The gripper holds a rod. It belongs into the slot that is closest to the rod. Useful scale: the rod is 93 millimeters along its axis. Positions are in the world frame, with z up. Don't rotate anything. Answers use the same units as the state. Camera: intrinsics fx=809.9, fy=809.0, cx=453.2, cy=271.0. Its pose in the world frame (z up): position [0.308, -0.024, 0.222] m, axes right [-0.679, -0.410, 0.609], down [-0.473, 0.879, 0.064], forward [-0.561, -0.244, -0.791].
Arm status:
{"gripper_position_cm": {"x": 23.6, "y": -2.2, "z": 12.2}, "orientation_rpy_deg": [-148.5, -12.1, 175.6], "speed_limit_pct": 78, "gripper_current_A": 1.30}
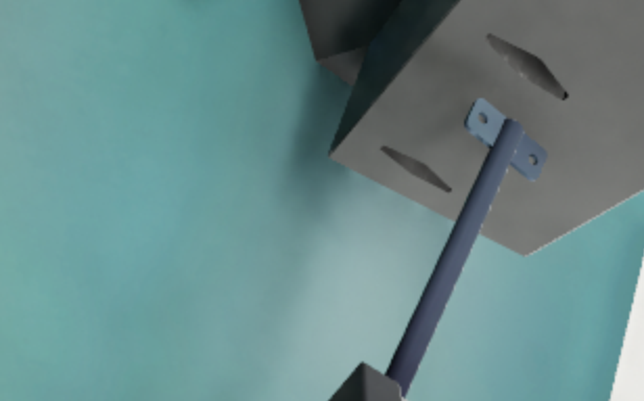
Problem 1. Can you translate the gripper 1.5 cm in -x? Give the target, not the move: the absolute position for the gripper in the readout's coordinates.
{"x": 22.1, "y": -2.2, "z": 12.2}
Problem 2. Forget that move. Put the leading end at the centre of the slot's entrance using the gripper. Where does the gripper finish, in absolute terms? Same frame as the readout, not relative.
{"x": 23.9, "y": -3.4, "z": 12.2}
